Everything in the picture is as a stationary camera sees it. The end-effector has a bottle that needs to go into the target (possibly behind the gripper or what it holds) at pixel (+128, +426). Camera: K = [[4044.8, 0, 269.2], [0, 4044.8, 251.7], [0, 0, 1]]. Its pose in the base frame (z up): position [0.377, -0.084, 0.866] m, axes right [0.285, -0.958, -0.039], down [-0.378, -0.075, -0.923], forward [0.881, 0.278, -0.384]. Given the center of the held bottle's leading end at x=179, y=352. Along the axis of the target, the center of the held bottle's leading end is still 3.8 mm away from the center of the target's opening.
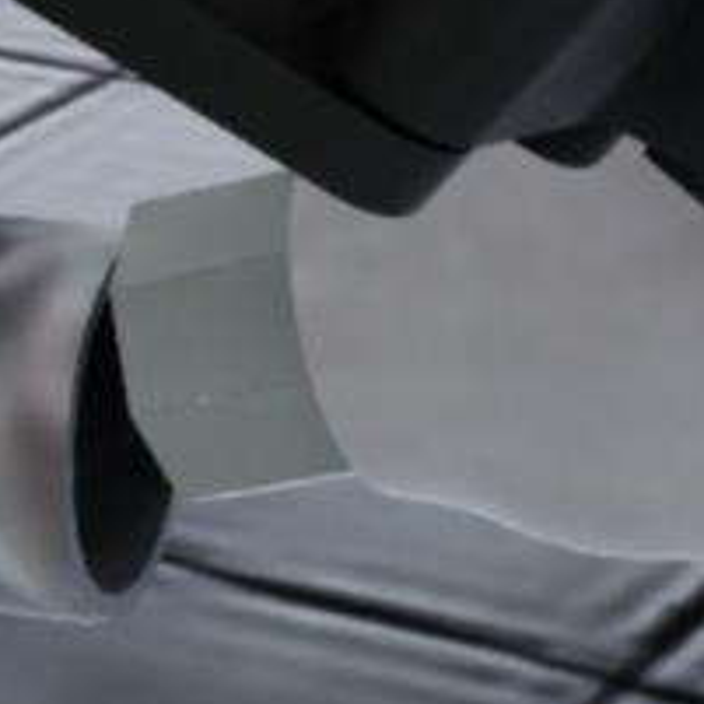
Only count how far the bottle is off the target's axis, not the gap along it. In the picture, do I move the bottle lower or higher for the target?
Move it lower in the picture.
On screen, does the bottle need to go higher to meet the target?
No
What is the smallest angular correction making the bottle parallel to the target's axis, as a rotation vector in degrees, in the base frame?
[17, 0, -1]
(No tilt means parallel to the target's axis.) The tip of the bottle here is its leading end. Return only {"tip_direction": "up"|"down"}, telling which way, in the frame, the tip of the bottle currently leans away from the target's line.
{"tip_direction": "down"}
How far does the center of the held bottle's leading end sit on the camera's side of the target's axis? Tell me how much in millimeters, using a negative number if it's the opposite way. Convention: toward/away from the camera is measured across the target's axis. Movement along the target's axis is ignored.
+2.9
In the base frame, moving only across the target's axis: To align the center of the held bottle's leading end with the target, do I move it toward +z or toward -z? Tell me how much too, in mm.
5.7 mm -z
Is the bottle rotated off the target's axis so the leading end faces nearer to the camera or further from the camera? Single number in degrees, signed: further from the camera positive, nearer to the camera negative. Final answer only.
+7
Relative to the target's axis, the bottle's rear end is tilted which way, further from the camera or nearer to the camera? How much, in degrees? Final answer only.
7° nearer
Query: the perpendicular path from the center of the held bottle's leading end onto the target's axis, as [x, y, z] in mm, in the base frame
[0.4, 0.1, -5.7]
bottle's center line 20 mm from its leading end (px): x=478, y=292
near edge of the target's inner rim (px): x=74, y=422
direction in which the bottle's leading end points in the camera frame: [-0.91, 0.19, 0.36]
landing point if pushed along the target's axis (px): x=122, y=347
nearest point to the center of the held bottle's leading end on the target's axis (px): x=185, y=431
